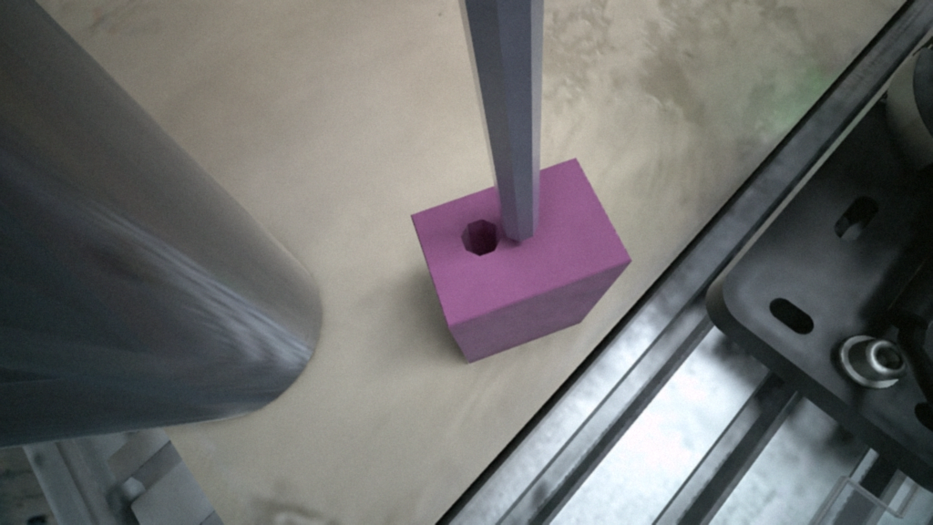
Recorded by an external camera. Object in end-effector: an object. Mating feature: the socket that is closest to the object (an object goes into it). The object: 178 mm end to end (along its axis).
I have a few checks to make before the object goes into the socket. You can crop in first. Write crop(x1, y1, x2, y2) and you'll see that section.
crop(440, 130, 610, 300)
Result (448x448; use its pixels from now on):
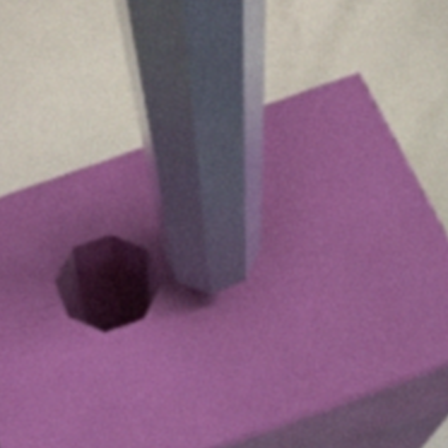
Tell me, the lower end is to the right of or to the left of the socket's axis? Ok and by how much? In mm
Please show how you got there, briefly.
Lower end at [211, 252], socket at [107, 282]
Gap along the axis ≈ 3.0 mm
Pushed straight in, it lands at [210, 269]
Its miss has a component of 102.4 px to the right
Scale that way ≈ 12.88 px/mm
Offset = 102.4 / 12.88 = 8.0 mm
Final answer: Right, 8.0 mm
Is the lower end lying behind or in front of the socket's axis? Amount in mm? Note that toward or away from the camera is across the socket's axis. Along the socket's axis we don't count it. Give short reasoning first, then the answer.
Lower end at [211, 252], socket at [107, 282]
Gap along the axis ≈ 3.0 mm
Pushed straight in, it lands at [210, 269]
Its miss has a component of 11.7 px away from the viewer
Scale that way ≈ 11.7 px/mm
Offset = 11.7 / 11.7 = 1.0 mm
Final answer: Behind, 1.0 mm
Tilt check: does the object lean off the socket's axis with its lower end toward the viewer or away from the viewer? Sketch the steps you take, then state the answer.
If it were straight, the object would be seen about 26° from end-on
It's seen about 23° from end-on
Its top leans 26 - 23 = 3° toward the viewer, so its lower end points away from the viewer
Final answer: Away
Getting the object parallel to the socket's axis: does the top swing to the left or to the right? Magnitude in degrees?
Right, 4°
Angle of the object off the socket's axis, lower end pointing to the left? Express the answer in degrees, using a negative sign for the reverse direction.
-4
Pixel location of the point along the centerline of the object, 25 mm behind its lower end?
[196, 72]
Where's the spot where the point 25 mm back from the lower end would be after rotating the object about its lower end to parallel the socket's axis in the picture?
[231, 48]
